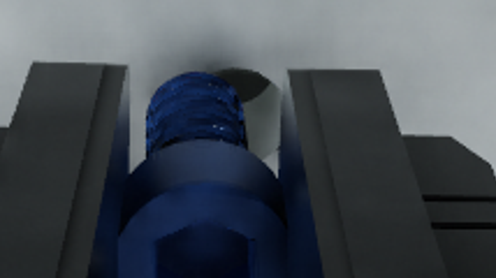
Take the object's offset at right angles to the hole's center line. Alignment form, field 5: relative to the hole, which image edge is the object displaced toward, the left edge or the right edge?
Left edge

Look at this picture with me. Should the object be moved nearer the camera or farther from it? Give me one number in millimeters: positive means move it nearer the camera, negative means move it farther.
-1.6 mm

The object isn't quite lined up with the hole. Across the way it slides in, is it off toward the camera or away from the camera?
toward
